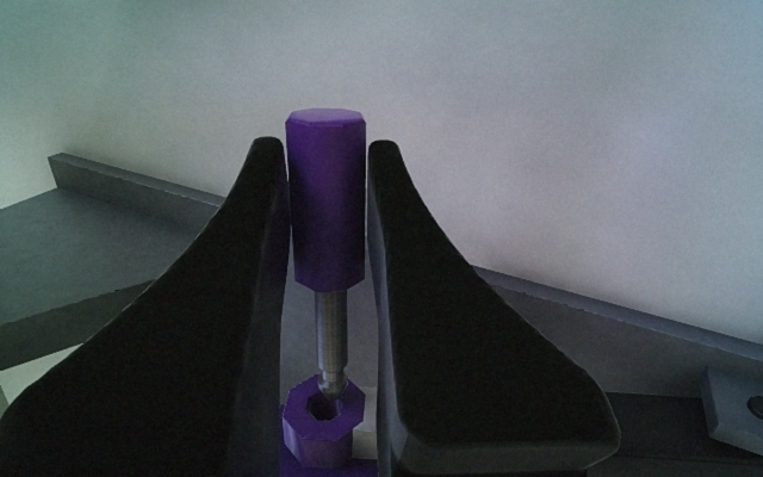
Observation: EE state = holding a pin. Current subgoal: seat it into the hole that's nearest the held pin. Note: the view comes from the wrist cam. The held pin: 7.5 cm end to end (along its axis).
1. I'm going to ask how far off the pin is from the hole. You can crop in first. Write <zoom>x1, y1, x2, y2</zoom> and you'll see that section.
<zoom>260, 280, 410, 430</zoom>
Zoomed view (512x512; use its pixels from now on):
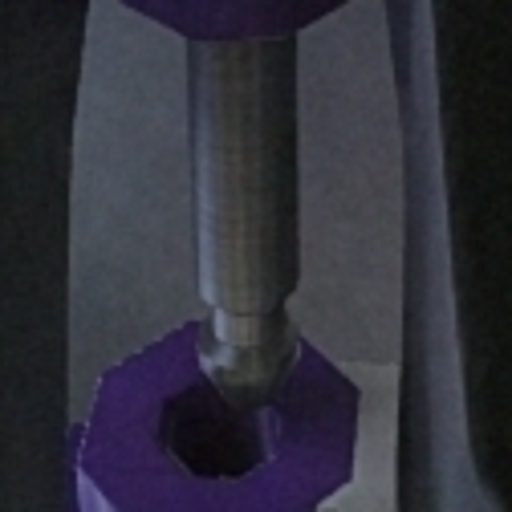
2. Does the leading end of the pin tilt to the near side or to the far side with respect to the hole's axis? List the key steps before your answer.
Leading end at [250, 393]
30 mm back along its center line: [242, 77]
If it were straight, that would be at [244, 94]
The difference has a component of 18.9 px to the far side
At about 8.68 px/mm, that's 18.9 / 8.68 = 2.2 mm
Its rear end leans asin(2.2 / 30) = 4° that way, so its leading end points to the near side
So: near side
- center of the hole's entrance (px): [223, 427]
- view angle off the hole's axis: 41 deg
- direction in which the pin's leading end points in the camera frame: [-0.03, 0.90, 0.43]
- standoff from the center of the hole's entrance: 3.5 mm
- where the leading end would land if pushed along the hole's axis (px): [250, 423]
